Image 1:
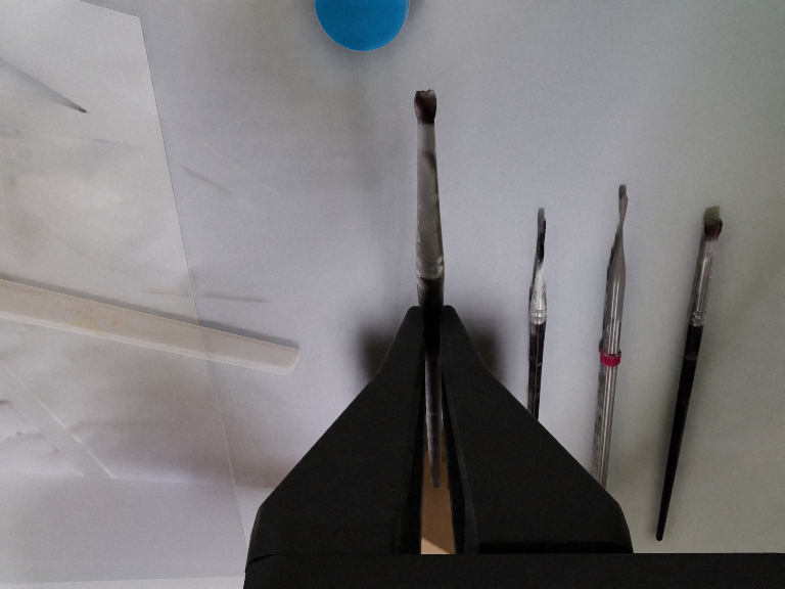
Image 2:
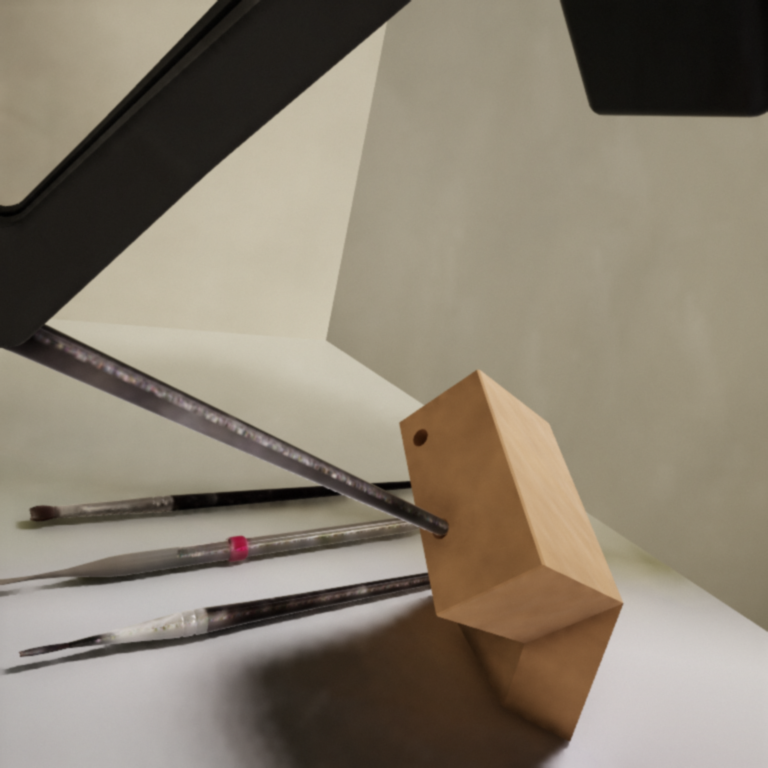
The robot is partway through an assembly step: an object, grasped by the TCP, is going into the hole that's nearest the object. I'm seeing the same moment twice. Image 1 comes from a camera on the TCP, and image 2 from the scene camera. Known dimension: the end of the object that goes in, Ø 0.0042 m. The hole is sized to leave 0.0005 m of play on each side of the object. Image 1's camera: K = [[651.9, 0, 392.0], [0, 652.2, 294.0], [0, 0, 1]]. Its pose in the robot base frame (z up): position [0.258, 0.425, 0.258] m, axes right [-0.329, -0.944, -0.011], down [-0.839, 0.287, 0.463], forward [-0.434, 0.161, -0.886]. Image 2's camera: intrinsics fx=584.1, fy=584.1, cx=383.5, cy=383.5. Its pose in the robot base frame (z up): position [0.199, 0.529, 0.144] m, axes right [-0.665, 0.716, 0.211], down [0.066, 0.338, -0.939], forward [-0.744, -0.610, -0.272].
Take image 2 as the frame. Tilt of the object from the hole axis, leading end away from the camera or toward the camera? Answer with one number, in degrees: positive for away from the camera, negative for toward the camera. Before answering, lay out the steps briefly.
Leading end at x=445, y=529
50 mm back along its center line: x=276, y=451
If it were straight, that would be at x=273, y=450
The difference has a component of 2.8 px toward the camera
At about 2.92 px/mm, that's 2.8 / 2.92 = 1.0 mm
Its rear end leans asin(1.0 / 50) = 1° that way, so its leading end points away from the camera
=> 1
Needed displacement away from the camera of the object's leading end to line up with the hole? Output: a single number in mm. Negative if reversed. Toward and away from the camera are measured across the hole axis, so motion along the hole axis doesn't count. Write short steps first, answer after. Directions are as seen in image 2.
Image 2: leading end at x=445, y=529, hole at x=440, y=528
Image 1: leading end at x=436, y=484, hole at x=453, y=485
Let g be the gap along the axis, d the offset away from image 2's camera, and s the offset downward in image 2
s ≈ -0.3 mm
In image 2 it looks -1.1 mm out along the axis: 0.66 g + 0.75 d = -1.1
In image 1 it looks -6.1 mm across the axis (right is positive): 0.92 d - 0.38 s = -6.1
Solving: g = 6.0 mm, d = -6.8 mm
=> 6.8
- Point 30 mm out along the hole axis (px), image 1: x=455, y=451
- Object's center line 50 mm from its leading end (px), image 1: x=434, y=423
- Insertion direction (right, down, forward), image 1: [0.04, 0.60, 0.80]
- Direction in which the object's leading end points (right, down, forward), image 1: [0.06, 0.60, 0.80]
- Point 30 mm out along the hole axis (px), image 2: x=354, y=489
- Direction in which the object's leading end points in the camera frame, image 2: [0.66, 0.43, 0.62]
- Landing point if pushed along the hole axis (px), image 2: x=460, y=536
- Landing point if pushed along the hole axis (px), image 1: x=435, y=490
